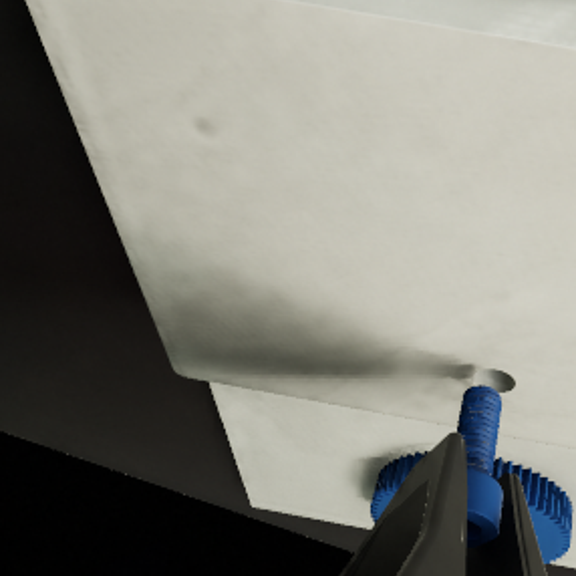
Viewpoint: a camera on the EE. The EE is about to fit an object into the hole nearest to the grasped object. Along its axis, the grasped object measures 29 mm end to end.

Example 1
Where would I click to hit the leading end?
(482, 398)

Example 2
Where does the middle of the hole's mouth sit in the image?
(494, 381)

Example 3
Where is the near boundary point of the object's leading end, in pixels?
(484, 385)

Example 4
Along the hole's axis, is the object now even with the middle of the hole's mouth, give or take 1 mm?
no

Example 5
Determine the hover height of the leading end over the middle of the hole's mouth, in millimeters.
6.2 mm

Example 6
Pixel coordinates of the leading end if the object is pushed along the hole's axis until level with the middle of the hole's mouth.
(487, 372)

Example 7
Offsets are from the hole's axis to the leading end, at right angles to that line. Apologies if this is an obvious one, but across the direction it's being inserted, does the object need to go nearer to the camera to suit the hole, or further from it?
further

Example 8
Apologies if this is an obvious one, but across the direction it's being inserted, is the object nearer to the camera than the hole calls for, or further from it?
nearer

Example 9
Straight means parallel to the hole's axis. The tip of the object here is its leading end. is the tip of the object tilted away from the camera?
yes

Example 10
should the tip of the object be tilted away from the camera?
no

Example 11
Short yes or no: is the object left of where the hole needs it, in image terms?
Yes

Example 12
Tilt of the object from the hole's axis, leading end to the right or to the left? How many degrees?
left, 1 degree
